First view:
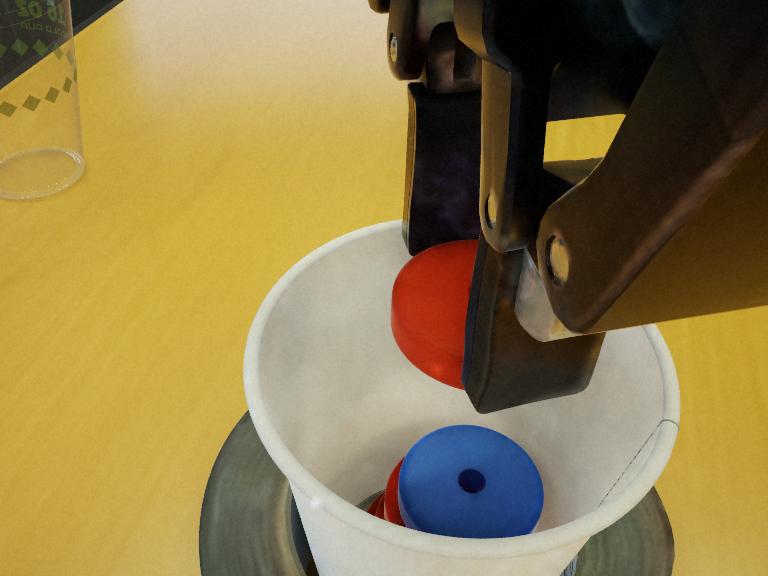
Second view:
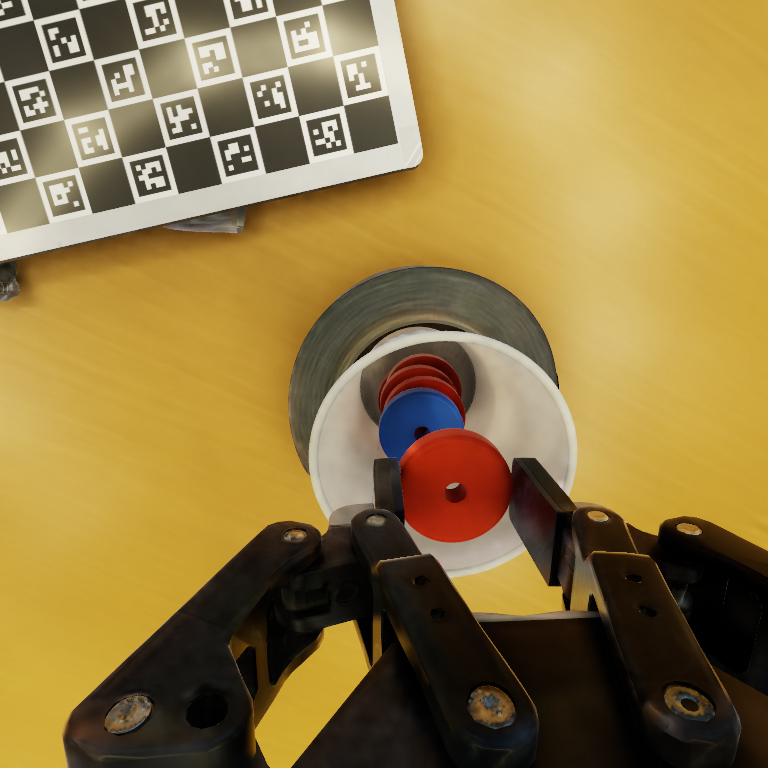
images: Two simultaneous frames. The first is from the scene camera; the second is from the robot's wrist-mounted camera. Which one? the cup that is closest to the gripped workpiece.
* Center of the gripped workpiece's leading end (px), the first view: (479, 328)
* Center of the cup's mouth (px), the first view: (461, 346)
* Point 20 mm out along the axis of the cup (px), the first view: (473, 274)
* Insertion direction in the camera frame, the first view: [-0.03, 0.74, 0.67]
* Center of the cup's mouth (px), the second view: (443, 464)
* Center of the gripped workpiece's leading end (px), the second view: (450, 479)
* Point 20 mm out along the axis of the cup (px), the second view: (452, 491)
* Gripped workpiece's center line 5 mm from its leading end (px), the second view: (452, 485)
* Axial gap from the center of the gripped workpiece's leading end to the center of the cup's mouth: 2.5 mm
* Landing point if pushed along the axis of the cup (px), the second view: (449, 475)
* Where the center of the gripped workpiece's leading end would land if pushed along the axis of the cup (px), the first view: (477, 336)
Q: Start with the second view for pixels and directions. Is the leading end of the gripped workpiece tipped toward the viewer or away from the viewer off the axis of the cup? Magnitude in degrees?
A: 0.6° toward
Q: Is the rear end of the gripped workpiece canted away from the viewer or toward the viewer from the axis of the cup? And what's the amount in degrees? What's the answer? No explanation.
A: 0.6° away
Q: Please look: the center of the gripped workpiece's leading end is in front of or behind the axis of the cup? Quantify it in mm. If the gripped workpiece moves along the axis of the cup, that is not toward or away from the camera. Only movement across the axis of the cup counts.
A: 4.6 mm behind
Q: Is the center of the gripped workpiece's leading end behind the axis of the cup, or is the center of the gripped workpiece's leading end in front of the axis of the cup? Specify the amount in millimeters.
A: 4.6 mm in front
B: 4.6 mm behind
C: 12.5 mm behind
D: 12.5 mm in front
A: B
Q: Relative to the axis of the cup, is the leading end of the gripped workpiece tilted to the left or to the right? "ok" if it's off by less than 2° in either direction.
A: ok
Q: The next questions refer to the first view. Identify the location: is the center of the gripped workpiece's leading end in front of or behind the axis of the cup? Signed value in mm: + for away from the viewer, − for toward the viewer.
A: 3.6
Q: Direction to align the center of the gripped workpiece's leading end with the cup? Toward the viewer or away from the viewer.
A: Toward
